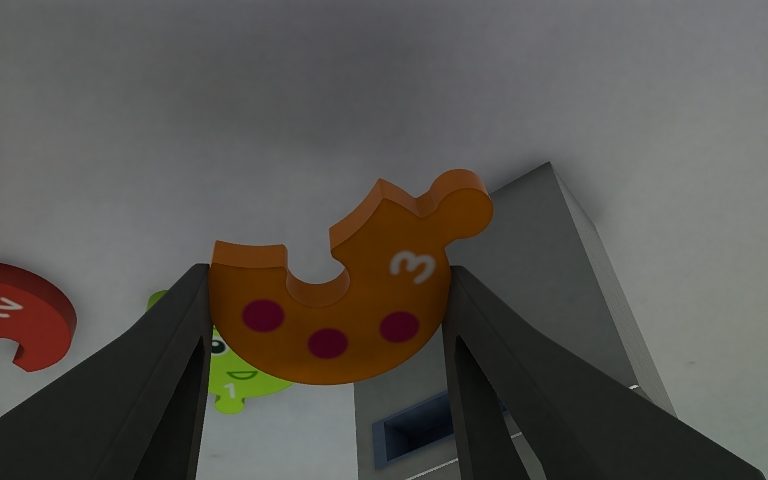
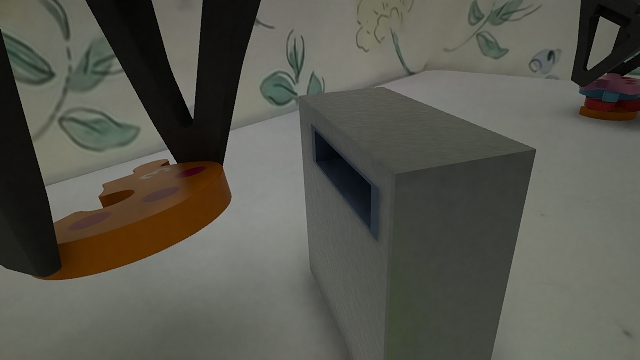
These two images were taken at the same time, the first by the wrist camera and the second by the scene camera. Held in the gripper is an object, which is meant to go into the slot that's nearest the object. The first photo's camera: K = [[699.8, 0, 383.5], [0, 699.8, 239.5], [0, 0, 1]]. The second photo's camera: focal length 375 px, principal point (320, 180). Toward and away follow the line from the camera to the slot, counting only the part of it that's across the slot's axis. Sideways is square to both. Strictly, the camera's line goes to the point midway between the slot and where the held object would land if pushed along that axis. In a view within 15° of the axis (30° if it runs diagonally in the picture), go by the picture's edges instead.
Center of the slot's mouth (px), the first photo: (458, 409)
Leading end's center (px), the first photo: (391, 356)
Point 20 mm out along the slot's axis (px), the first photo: (414, 373)
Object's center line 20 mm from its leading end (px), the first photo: (342, 298)
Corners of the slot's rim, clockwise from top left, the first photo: (383, 421), (533, 353), (544, 394), (387, 461)
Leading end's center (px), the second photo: (227, 183)
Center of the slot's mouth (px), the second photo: (337, 171)
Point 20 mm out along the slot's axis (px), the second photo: (268, 183)
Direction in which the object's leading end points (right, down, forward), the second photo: [0.96, -0.26, 0.12]
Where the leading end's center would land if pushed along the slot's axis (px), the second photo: (336, 166)
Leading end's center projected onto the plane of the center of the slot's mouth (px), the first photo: (462, 412)
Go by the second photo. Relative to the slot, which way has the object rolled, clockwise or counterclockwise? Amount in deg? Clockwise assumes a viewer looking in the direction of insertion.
8° counterclockwise
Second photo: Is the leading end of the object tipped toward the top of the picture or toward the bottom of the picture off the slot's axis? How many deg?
6° up
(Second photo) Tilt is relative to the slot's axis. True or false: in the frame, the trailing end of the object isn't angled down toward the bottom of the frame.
False
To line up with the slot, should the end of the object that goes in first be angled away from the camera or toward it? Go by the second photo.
away
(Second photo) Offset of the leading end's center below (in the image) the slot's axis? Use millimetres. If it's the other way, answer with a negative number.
-1.6
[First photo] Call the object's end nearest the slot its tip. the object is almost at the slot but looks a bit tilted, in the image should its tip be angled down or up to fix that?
its tip should be angled up.
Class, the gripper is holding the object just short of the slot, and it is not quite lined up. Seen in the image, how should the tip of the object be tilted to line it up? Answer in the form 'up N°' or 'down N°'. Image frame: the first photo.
up 9°
